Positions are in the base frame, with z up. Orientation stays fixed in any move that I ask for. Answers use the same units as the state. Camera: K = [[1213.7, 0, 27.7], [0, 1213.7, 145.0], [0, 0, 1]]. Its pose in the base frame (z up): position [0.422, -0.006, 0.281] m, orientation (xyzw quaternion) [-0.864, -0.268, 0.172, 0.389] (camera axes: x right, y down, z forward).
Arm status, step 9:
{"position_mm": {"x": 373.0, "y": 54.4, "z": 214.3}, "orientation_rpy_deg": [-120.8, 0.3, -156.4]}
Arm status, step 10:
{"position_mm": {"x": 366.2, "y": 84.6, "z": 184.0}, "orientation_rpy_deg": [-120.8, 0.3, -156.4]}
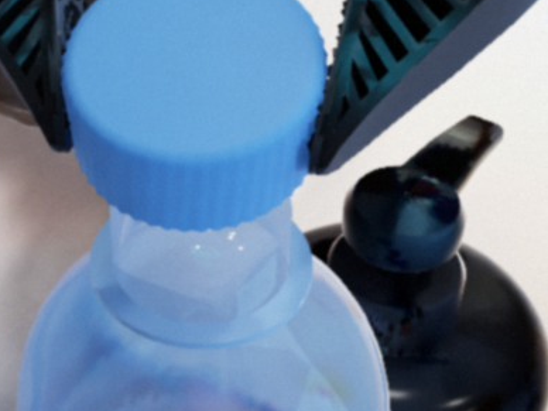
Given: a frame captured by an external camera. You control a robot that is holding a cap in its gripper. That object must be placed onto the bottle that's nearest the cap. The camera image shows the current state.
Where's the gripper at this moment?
{"x": 366.2, "y": 84.6, "z": 184.0}

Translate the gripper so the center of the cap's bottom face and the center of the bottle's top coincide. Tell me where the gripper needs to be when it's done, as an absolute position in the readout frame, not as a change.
{"x": 362.3, "y": 92.5, "z": 162.4}

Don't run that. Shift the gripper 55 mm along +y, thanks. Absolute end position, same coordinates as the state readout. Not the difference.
{"x": 366.2, "y": 139.6, "z": 184.0}
